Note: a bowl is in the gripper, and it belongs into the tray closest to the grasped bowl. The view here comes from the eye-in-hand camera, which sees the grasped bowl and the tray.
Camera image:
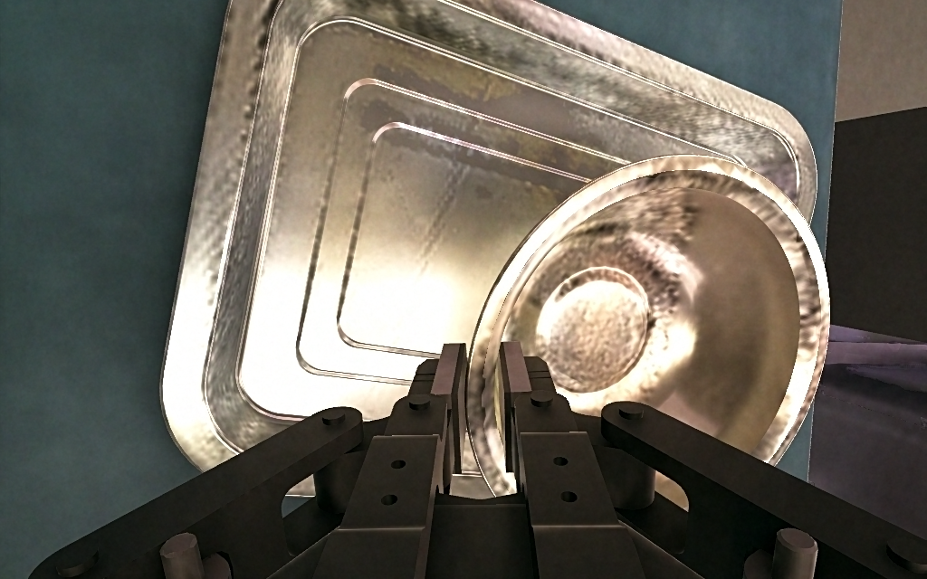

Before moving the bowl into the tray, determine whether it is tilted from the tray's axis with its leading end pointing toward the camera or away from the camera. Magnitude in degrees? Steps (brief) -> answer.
If it were straight, the bowl would be seen about 36° from end-on
It's seen about 36° from end-on
Its back end leans 36 - 36 = 0°
Answer: 0 deg

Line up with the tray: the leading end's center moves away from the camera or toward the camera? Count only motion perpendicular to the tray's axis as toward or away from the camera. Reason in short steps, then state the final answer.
Leading end at [594, 330], tray at [555, 274]
Gap along the axis ≈ 3.5 mm
Pushed straight in, it lands at [589, 328]
Its miss has a component of 47.0 px away from the camera
Scale that way ≈ 2.23 px/mm
Offset = 47.0 / 2.23 = 21.1 mm
Answer: Toward

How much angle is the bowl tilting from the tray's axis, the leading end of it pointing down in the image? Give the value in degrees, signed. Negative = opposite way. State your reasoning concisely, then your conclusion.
Leading end at [594, 330]
30 mm back along its center line: [641, 357]
If it were straight, that would be at [645, 348]
The difference has a component of 9.1 px down in the image
At about 3.0 px/mm, that's 9.1 / 3.0 = 3.0 mm
Its back end leans asin(3.0 / 30) = 6° that way, so its leading end points up in the image
Answer: -6

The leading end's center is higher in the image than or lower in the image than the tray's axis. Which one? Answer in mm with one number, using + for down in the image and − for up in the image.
16.7
